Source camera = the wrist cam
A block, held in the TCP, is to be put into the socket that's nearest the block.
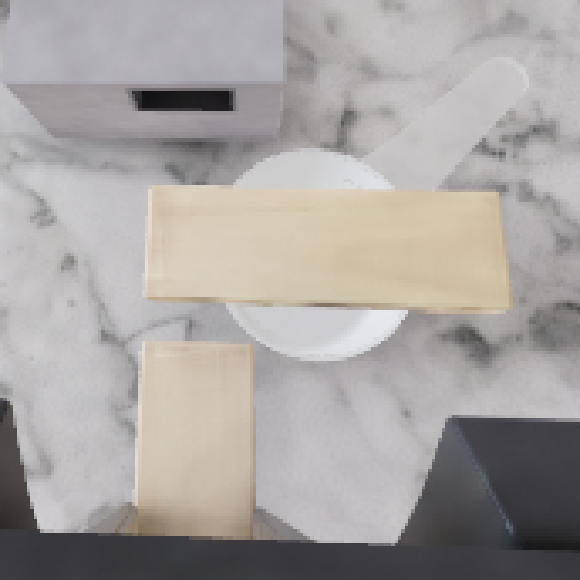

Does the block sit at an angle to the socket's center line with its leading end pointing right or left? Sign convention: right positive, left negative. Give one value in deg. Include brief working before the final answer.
Leading end at x=197, y=342
30 mm back along its center line: x=194, y=492
If it were straight, that would be at x=193, y=492
The difference has a component of 1.1 px right
At about 4.74 px/mm, that's 1.1 / 4.74 = 0.2 mm
Its tail end leans asin(0.2 / 30) = 0° that way
Answer: 0
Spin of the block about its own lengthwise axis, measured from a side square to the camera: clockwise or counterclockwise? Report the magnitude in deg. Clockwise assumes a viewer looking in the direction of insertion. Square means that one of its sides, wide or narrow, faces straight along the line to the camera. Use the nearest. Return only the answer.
Clockwise, 1°
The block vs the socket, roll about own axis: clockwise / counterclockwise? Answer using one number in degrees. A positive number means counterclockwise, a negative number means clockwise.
-5
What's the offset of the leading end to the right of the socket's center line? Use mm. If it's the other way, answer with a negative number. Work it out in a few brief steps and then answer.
Leading end at x=197, y=342, socket at x=182, y=100
Gap along the axis ≈ 63.2 mm
Pushed straight in, it lands at x=205, y=82
Its miss has a component of 21.5 px right
Scale that way ≈ 3.77 px/mm
Offset = 21.5 / 3.77 = 5.7 mm
Answer: +5.7
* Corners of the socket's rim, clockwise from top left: x=129, y=89, x=230, y=89, x=232, y=110, x=139, y=110
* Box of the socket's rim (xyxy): [129, 89, 232, 110]
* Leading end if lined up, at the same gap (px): x=173, y=343
